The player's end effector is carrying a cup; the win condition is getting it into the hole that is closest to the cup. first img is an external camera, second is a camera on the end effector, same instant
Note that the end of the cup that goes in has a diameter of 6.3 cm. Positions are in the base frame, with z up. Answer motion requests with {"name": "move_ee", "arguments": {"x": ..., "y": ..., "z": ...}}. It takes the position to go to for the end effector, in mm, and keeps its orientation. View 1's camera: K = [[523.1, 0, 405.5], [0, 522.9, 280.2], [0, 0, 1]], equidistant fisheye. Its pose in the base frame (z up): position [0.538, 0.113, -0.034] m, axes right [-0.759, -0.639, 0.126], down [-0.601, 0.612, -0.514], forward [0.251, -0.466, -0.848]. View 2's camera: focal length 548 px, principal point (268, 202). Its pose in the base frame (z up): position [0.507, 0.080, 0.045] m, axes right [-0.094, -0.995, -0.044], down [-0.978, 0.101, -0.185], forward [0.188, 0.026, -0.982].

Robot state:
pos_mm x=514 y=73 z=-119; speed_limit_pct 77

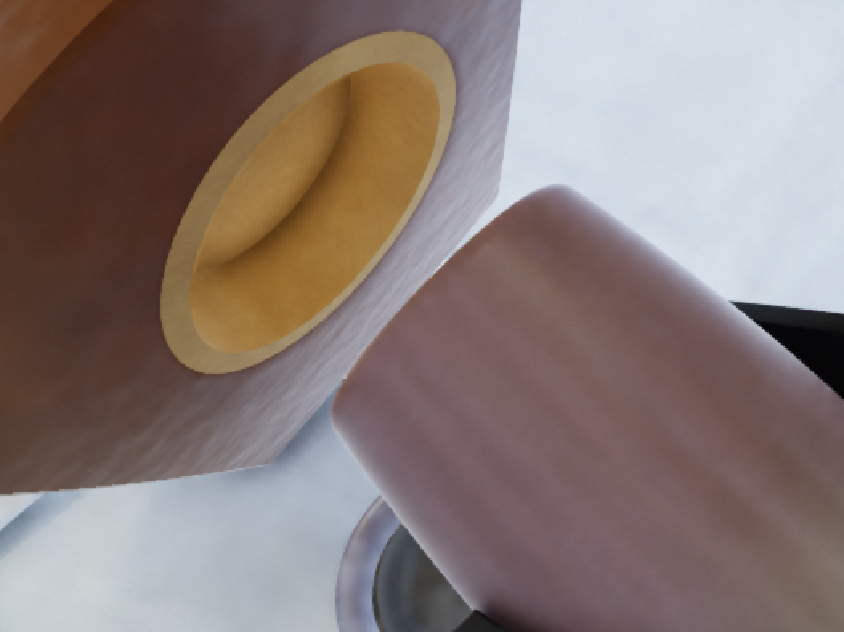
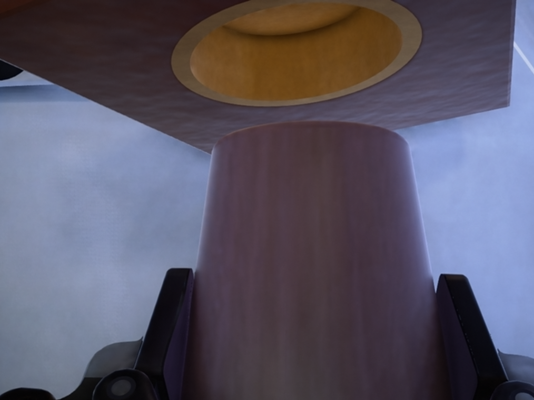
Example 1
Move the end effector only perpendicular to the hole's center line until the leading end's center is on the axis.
{"name": "move_ee", "arguments": {"x": 514, "y": 74, "z": -119}}
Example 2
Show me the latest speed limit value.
77%
